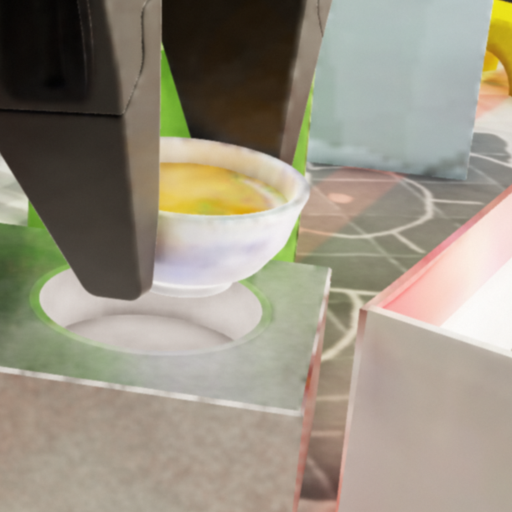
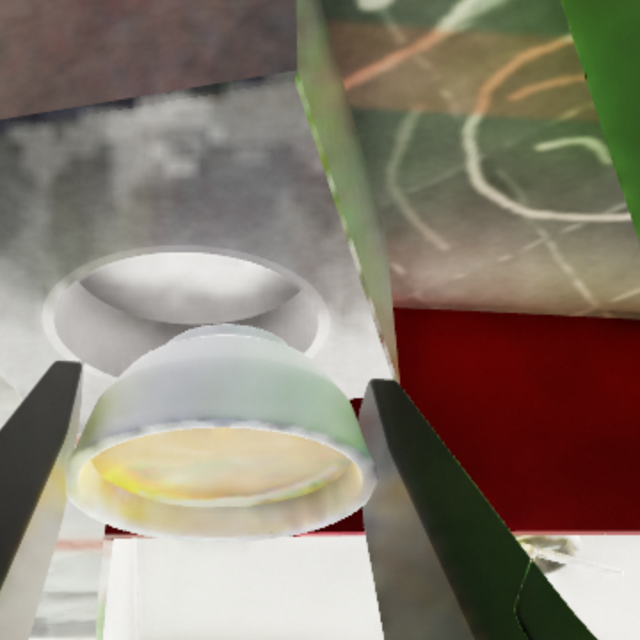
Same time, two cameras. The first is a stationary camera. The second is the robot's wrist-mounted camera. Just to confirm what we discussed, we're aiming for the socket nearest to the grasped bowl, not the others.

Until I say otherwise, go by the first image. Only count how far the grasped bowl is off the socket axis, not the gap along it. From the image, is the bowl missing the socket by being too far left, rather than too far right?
No
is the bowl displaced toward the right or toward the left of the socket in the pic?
toward the right
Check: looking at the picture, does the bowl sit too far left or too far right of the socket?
Too far right
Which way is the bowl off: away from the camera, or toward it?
away
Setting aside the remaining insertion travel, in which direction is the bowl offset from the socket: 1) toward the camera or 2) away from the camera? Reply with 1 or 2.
2
